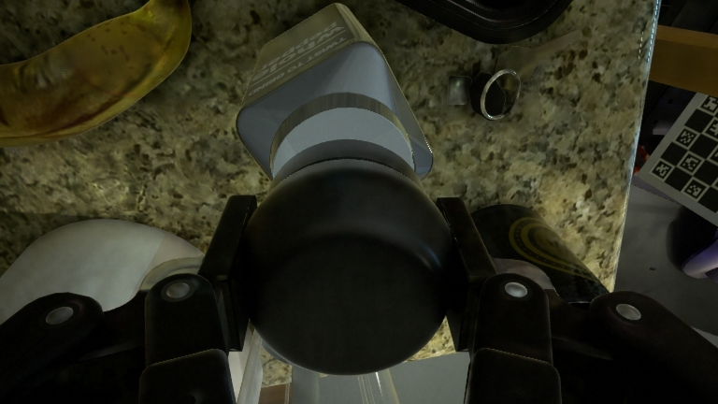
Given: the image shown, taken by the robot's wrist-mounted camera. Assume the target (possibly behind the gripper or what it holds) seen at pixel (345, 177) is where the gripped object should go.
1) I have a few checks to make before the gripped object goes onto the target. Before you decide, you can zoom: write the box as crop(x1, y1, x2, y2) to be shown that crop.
crop(180, 50, 520, 390)
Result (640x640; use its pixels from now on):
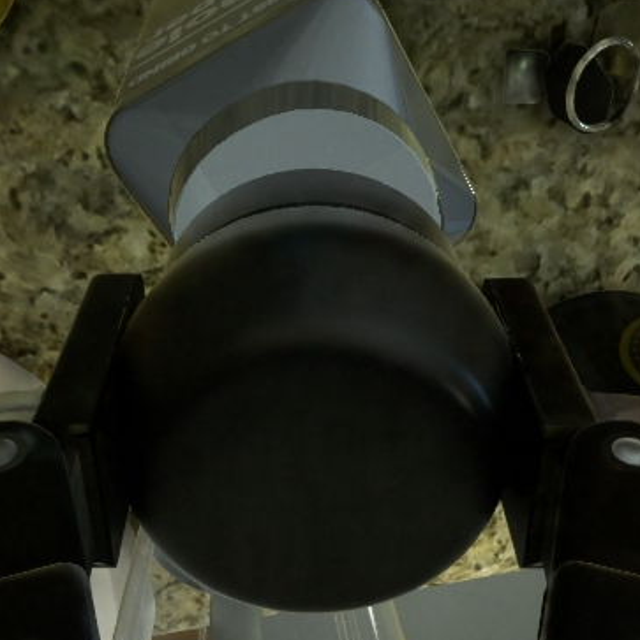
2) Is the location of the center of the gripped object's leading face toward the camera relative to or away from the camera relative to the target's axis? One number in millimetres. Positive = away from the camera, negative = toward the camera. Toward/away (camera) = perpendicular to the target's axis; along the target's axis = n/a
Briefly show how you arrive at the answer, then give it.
Leading end at (313,307), target at (310,241)
Gap along the axis ≈ 2.5 mm
Pushed straight on, it lands at (312,300)
Its miss has a component of 58.0 px away from the camera
Scale that way ≈ 5.67 px/mm
Offset = 58.0 / 5.67 = 10.2 mm
So: 10.2
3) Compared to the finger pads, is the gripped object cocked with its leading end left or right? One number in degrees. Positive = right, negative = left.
0
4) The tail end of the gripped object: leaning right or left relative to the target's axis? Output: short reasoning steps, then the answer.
Leading end at (313,307)
30 mm back along its center line: (316,426)
If it were straight, that would be at (334,423)
The difference has a component of 17.6 px left
At about 7.87 px/mm, that's 17.6 / 7.87 = 2.2 mm
Its tail end leans asin(2.2 / 30) = 4° that way, so its leading end points right
So: left
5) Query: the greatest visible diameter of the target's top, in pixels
274
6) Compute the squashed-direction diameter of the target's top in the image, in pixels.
246
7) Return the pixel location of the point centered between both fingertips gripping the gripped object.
(313,318)
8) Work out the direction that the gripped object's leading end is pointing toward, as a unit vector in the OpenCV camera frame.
[-0.04, -0.48, 0.88]
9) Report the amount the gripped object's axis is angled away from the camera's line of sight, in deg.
30
